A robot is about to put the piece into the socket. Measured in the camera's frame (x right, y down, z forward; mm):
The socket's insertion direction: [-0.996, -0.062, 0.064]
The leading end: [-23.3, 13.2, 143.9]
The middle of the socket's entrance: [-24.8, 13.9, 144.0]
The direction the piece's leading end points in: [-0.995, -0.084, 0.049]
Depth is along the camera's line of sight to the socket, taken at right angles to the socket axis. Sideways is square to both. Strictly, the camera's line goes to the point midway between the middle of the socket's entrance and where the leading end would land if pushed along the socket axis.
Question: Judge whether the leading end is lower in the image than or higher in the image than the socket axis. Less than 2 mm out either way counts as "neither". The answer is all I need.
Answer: neither

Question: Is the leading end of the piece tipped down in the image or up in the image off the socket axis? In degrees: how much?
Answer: Up, 1°

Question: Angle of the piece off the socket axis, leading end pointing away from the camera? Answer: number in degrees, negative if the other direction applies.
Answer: -1
